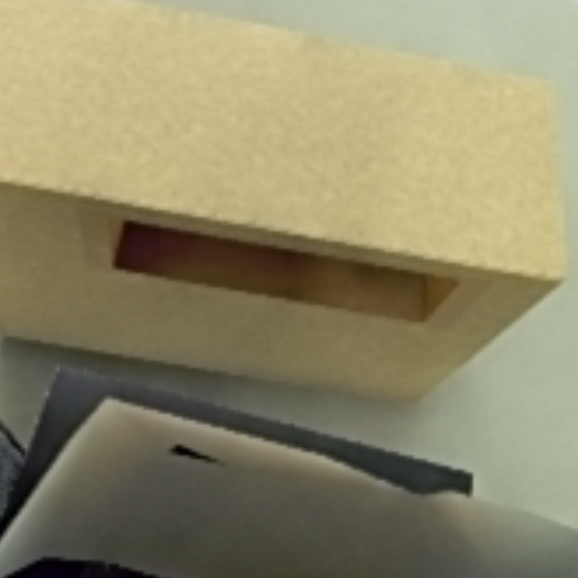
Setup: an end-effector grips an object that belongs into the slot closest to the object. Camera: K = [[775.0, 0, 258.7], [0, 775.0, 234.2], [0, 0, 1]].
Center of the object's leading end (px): [256, 439]
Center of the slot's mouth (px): [278, 274]
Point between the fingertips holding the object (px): [231, 523]
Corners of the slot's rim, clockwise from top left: [108, 216], [462, 280], [423, 323], [112, 268]
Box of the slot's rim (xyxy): [108, 216, 462, 323]
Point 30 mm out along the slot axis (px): [254, 454]
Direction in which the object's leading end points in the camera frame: [0.20, -0.82, 0.54]
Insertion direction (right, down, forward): [0.13, -0.87, 0.47]
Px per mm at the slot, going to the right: 6.0
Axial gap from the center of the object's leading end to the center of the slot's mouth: 29.9 mm
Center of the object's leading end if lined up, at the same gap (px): [254, 453]
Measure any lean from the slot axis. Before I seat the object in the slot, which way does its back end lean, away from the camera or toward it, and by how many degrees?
Toward the camera, by 4.5 degrees.
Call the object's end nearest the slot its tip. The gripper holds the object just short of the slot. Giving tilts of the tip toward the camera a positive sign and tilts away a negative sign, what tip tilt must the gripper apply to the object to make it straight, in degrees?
+4.5°
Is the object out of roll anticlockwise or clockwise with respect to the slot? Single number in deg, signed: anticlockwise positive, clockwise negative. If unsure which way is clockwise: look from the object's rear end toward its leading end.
-2.1
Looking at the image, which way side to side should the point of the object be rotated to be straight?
Left
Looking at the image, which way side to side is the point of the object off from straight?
Right
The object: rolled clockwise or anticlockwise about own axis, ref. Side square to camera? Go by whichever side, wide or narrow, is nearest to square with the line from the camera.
Clockwise
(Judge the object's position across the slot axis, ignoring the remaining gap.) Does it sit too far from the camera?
No.
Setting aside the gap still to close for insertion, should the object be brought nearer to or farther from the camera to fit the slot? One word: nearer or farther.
farther
